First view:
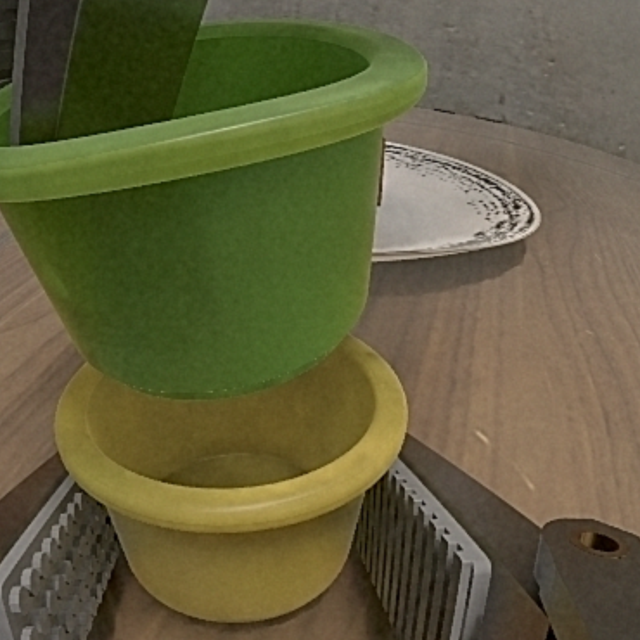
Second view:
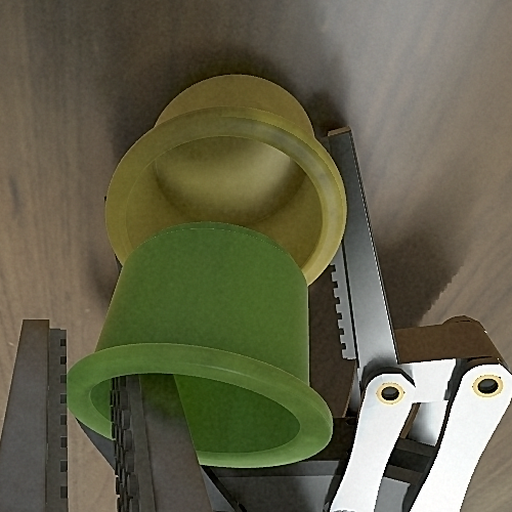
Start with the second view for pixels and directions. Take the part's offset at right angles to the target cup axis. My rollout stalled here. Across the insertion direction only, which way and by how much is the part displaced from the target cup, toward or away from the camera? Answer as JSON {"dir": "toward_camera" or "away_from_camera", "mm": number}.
{"dir": "away_from_camera", "mm": 2}

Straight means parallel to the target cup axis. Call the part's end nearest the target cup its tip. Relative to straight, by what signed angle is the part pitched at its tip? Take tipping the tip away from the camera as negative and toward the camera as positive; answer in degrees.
+13°
